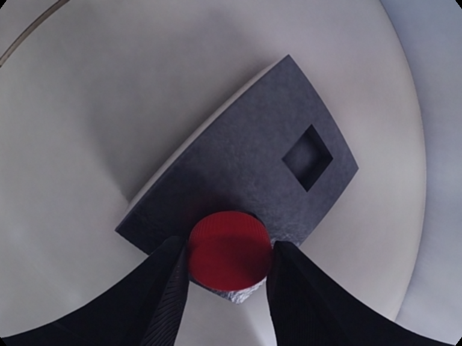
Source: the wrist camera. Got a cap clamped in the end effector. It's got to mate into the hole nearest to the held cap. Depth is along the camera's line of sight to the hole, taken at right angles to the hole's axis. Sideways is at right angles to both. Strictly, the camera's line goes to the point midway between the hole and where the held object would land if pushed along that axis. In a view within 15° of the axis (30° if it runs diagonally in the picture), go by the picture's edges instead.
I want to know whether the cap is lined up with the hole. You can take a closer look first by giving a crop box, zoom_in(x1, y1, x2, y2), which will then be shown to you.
zoom_in(160, 150, 310, 300)
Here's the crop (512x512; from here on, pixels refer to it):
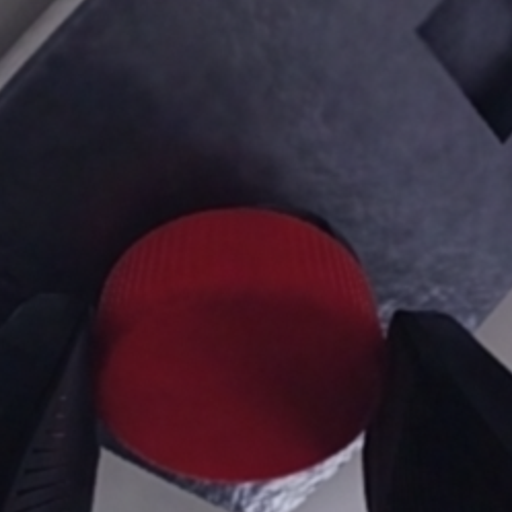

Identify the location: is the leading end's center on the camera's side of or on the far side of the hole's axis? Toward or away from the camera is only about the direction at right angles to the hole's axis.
camera's side

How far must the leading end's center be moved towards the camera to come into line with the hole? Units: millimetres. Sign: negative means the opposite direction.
-4.9

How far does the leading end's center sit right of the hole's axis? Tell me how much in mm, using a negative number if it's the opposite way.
-1.7

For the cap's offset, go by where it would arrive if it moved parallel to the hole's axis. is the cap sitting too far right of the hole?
no

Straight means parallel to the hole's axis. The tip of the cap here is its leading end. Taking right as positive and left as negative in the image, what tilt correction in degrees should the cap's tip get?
-17.2°

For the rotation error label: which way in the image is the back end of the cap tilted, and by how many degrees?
Left, 17.2°
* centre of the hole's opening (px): (250, 321)
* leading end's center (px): (236, 325)
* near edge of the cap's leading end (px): (174, 219)
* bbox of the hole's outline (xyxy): [124, 204, 364, 418]
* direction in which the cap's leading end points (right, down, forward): [-0.02, -0.31, 0.95]
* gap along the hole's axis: 6.2 mm
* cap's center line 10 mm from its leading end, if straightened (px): (266, 376)
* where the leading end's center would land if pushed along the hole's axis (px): (221, 299)
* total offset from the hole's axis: 5.2 mm
